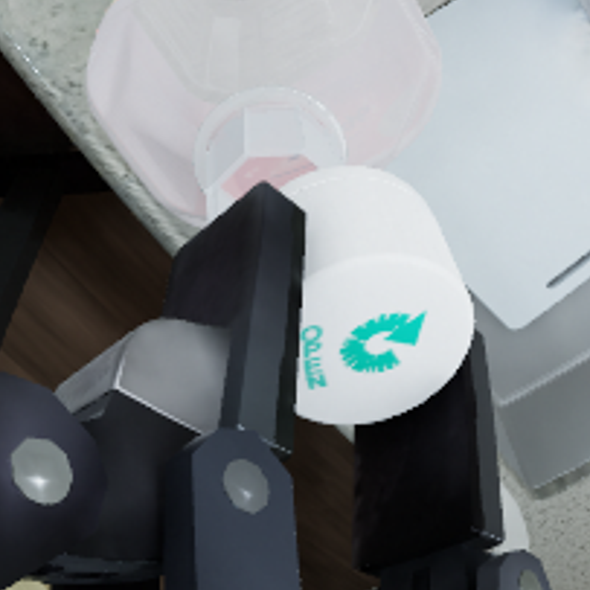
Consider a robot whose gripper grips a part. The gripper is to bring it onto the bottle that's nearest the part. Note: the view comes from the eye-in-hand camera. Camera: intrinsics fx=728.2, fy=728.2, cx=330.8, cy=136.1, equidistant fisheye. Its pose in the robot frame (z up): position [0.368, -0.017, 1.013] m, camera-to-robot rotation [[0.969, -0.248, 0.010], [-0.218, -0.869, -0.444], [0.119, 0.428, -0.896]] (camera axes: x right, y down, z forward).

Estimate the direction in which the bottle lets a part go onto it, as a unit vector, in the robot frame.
[0.00, 0.00, -1.00]
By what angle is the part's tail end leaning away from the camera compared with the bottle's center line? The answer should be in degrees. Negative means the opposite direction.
-1.1
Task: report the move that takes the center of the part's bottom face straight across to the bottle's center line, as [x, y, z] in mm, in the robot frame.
[-8.8, -1.0, 0.0]
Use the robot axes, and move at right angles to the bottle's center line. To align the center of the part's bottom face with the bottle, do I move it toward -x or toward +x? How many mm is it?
-x, 8.8 mm
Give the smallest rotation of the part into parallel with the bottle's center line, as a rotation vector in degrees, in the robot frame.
[1, -5, 0]
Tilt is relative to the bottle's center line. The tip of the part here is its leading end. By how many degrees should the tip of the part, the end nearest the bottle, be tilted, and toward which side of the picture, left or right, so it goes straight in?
4.5° to the right
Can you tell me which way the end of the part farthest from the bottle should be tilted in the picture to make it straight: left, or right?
Left
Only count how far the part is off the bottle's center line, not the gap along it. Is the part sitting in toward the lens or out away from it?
in
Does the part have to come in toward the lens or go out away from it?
out
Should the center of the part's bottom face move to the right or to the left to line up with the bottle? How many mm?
left, 8.7 mm
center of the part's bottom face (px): (337, 257)
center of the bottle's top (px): (278, 212)
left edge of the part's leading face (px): (235, 278)
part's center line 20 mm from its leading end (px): (366, 336)
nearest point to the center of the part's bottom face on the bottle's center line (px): (285, 276)
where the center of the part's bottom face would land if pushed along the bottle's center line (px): (323, 195)
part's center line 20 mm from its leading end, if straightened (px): (355, 340)
